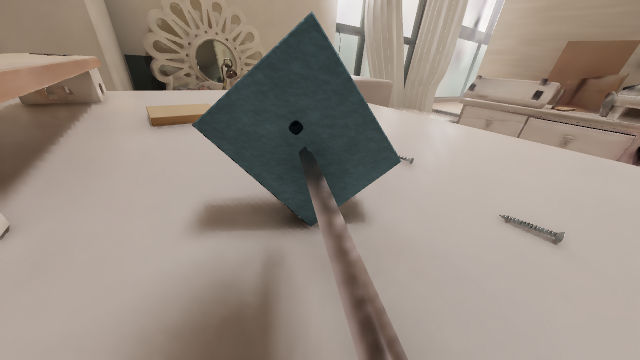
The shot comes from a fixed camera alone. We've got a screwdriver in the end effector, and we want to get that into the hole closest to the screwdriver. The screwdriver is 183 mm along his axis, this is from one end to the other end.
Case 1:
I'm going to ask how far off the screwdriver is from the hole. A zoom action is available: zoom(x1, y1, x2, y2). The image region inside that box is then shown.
zoom(250, 100, 350, 200)
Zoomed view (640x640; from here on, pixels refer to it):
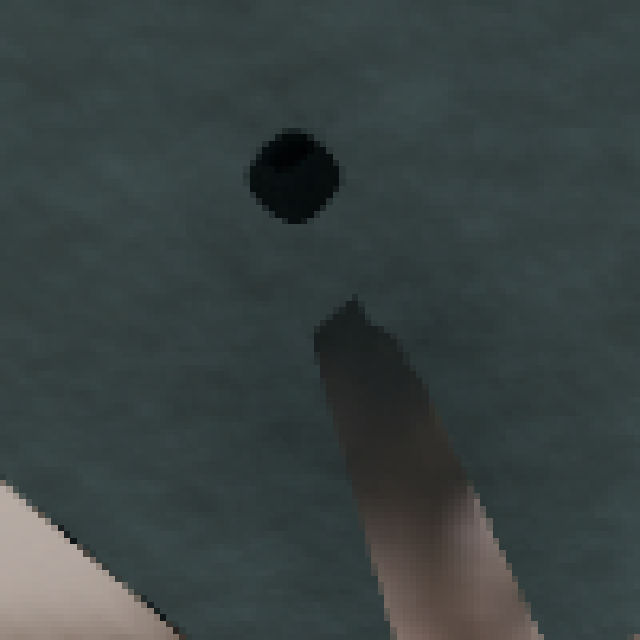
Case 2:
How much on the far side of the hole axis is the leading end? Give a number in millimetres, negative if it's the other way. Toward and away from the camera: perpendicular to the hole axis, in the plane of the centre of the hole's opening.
5
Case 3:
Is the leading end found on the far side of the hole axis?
Yes
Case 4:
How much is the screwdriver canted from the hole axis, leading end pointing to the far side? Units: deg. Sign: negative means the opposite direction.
1
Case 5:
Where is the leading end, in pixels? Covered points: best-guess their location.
(344, 312)
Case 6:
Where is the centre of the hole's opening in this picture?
(294, 178)
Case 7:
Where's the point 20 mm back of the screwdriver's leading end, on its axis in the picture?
(400, 460)
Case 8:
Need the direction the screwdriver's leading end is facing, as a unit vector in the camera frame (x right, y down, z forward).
[-0.19, -0.47, 0.86]
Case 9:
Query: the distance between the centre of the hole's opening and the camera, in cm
9.0 cm
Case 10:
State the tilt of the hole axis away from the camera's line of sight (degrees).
16
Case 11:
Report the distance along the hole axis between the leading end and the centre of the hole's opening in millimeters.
12 mm
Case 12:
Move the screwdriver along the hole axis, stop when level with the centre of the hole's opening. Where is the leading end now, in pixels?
(323, 245)
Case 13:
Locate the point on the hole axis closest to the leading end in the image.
(312, 237)
